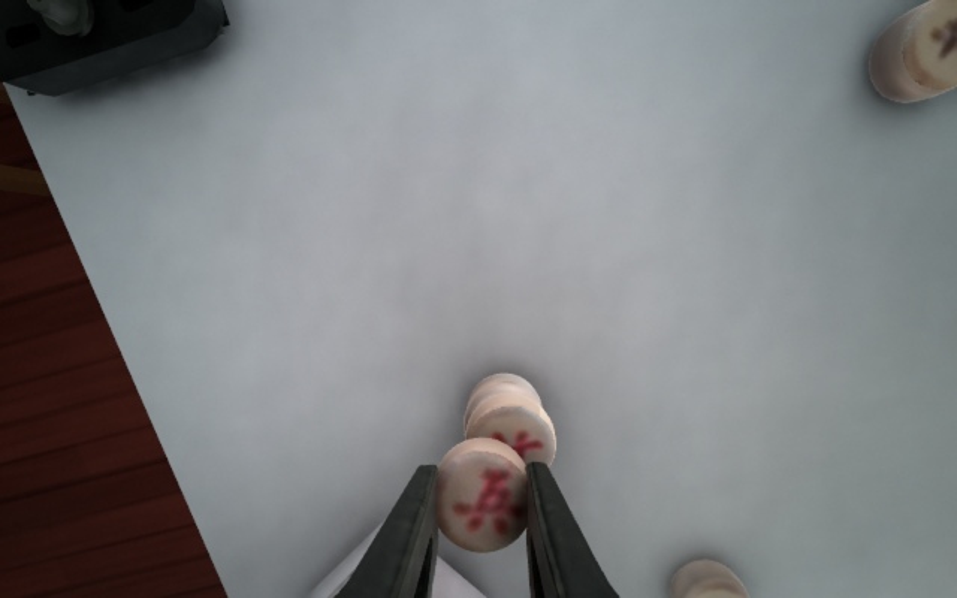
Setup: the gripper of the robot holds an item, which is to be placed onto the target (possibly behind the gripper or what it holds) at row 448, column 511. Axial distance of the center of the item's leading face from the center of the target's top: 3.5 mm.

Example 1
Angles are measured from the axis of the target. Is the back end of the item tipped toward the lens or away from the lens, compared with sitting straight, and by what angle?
Toward the lens, 10°
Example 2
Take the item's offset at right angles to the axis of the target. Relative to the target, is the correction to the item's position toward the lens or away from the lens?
Toward the lens
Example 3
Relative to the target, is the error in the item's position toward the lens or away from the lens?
Away from the lens
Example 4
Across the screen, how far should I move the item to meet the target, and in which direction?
8.6 mm to the right
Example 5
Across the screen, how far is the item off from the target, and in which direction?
8.6 mm to the left
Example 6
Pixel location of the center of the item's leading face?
[482, 483]
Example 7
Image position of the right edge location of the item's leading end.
[529, 480]
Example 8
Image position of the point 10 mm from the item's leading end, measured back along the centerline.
[481, 503]
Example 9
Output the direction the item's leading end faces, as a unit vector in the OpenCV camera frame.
[0.03, 0.03, 1.00]
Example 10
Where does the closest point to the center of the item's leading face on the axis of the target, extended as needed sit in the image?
[512, 456]
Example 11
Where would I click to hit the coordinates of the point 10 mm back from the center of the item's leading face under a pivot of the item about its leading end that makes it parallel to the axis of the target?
[482, 509]
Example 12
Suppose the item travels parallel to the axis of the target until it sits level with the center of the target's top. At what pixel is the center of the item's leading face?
[482, 474]
